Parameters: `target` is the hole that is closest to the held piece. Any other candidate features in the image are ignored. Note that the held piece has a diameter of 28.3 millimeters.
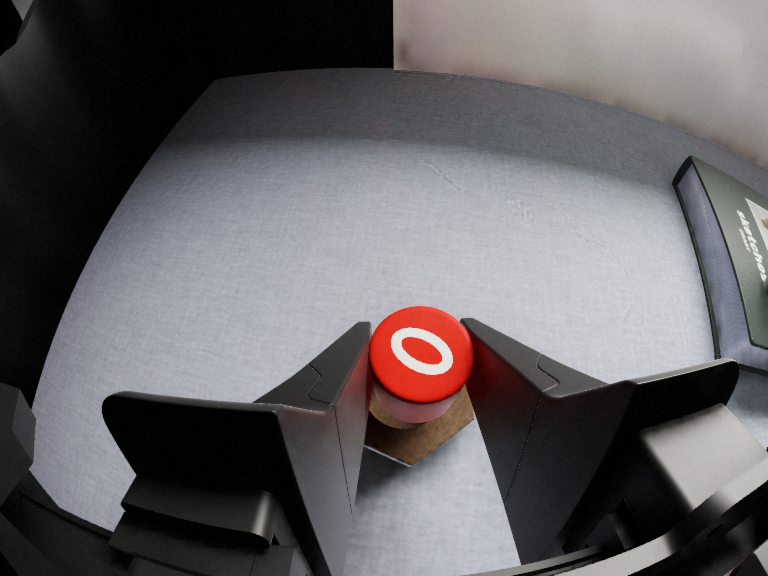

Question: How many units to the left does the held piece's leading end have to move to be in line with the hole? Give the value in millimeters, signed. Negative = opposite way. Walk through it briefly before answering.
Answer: Leading end at [415, 382], hole at [404, 389]
Gap along the axis ≈ 11.3 mm
Pushed straight in, it lands at [413, 390]
Its miss has a component of 9.9 px to the right
Scale that way ≈ 2.71 px/mm
Offset = 9.9 / 2.71 = 3.7 mm
So: 3.7
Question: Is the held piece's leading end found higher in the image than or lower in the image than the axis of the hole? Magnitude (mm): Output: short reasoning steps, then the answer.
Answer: Leading end at [415, 382], hole at [404, 389]
Gap along the axis ≈ 11.3 mm
Pushed straight in, it lands at [413, 390]
Its miss has a component of 1.5 px toward the bottom of the picture
Scale that way ≈ 2.6 px/mm
Offset = 1.5 / 2.6 = 0.6 mm
So: lower, 0.6 mm
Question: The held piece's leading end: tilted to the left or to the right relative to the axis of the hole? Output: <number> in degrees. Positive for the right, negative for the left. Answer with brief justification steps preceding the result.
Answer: Leading end at [415, 382]
20 mm back along its center line: [419, 362]
If it were straight, that would be at [419, 365]
The difference has a component of 0.2 px to the left
At about 3.49 px/mm, that's 0.2 / 3.49 = 0.1 mm
Its upper end leans asin(0.1 / 20) = 0° that way
So: 0
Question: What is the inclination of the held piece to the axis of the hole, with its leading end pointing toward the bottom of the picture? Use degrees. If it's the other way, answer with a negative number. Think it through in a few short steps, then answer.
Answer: Leading end at [415, 382]
20 mm back along its center line: [419, 362]
If it were straight, that would be at [419, 365]
The difference has a component of 2.2 px toward the top of the picture
At about 3.31 px/mm, that's 2.2 / 3.31 = 0.7 mm
Its upper end leans asin(0.7 / 20) = 2° that way, so its leading end points toward the bottom of the picture
So: 2
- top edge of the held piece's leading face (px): [414, 344]
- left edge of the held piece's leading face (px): [373, 383]
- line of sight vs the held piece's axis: 17°
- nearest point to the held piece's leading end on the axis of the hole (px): [404, 381]
